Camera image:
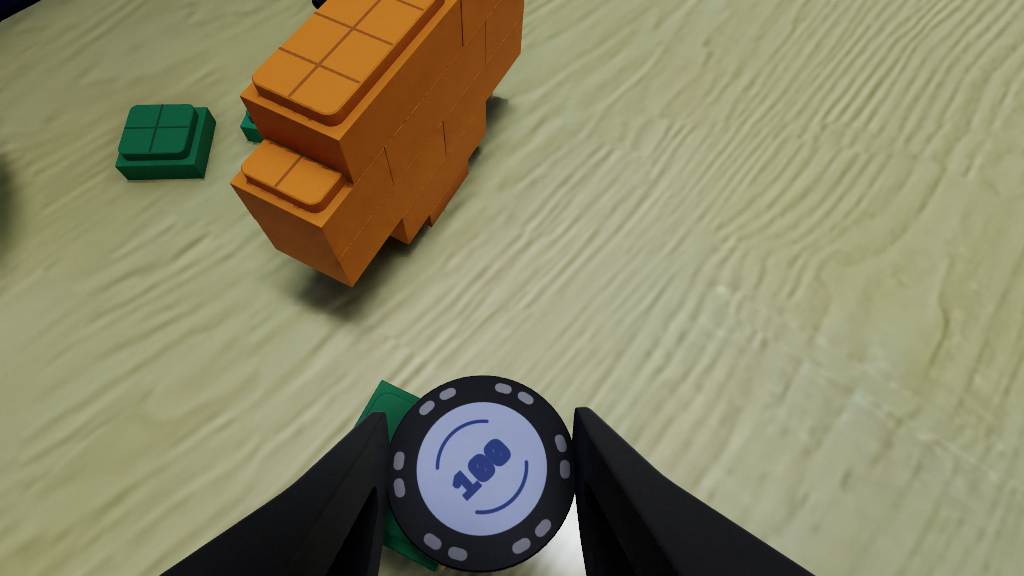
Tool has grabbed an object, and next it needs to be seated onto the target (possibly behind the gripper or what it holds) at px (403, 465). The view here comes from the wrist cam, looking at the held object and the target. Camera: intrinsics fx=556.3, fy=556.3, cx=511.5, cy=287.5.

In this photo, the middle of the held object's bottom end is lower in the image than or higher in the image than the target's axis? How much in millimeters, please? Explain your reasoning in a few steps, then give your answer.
Bottom at (481, 468), target at (403, 465)
Gap along the axis ≈ 4.5 mm
Pushed straight on, it lands at (482, 471)
Its miss has a component of 5.1 px toward the bottom of the picture
Scale that way ≈ 4.74 px/mm
Offset = 5.1 / 4.74 = 1.1 mm
Answer: Lower, 1.1 mm
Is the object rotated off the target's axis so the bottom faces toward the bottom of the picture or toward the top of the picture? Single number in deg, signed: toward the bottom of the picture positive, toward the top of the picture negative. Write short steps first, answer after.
Bottom at (481, 468)
10 mm back along its center line: (481, 457)
If it were straight, that would be at (481, 461)
The difference has a component of 4.2 px toward the top of the picture
At about 5.25 px/mm, that's 4.2 / 5.25 = 0.8 mm
Its top leans asin(0.8 / 10) = 5° that way, so its bottom points toward the bottom of the picture
Answer: 5
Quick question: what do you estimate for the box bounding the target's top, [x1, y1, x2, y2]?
[317, 386, 484, 554]
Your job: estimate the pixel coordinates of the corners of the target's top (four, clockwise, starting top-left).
(381, 386), (484, 436), (427, 554), (317, 496)
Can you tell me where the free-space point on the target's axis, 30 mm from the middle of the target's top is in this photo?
(379, 440)
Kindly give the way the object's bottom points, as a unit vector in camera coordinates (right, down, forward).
[-0.04, 0.50, 0.86]
